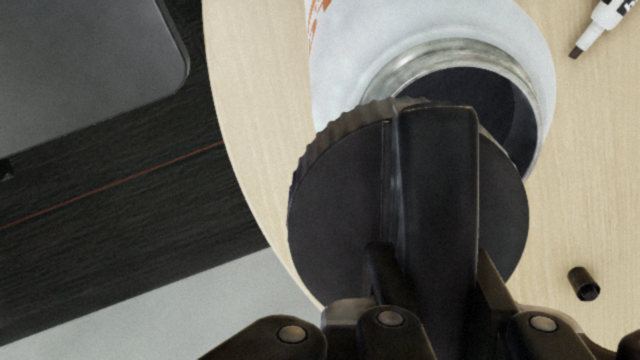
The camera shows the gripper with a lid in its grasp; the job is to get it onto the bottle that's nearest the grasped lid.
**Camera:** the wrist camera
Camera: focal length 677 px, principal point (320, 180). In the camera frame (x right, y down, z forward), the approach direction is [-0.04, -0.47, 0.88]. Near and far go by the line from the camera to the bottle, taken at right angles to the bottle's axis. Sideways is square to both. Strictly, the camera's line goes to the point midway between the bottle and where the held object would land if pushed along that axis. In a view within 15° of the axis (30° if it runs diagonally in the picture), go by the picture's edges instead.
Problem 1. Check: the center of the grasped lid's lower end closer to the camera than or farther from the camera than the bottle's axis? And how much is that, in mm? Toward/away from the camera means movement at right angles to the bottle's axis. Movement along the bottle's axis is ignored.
Farther, 2 mm
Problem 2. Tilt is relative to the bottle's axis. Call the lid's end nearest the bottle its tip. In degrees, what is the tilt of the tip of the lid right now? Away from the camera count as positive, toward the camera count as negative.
+6°
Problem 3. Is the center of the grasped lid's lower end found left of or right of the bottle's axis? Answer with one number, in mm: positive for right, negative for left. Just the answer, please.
-22
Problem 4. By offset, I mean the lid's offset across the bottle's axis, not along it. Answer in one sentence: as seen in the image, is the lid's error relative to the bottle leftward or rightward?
Its error is leftward.
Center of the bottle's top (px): (455, 147)
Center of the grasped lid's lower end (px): (398, 201)
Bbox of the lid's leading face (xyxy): [288, 94, 508, 296]
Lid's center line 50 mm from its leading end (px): (426, 285)
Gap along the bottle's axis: 17 mm
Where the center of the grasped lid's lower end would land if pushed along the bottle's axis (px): (391, 175)
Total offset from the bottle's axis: 23 mm
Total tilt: 6 degrees
